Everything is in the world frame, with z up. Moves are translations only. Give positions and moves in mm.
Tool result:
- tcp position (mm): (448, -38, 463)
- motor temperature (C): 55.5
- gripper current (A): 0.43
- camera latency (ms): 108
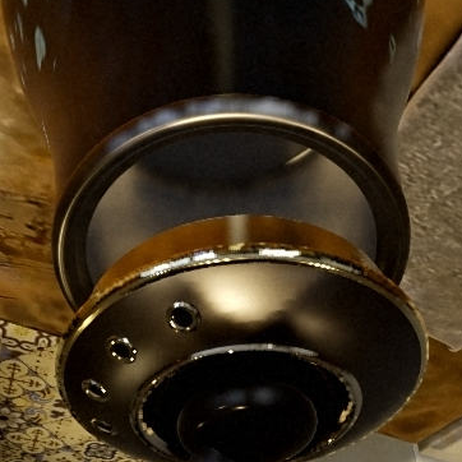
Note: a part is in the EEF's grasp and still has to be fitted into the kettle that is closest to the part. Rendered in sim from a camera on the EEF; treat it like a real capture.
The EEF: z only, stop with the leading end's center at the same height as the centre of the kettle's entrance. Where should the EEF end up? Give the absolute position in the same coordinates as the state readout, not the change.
(448, -38, 440)
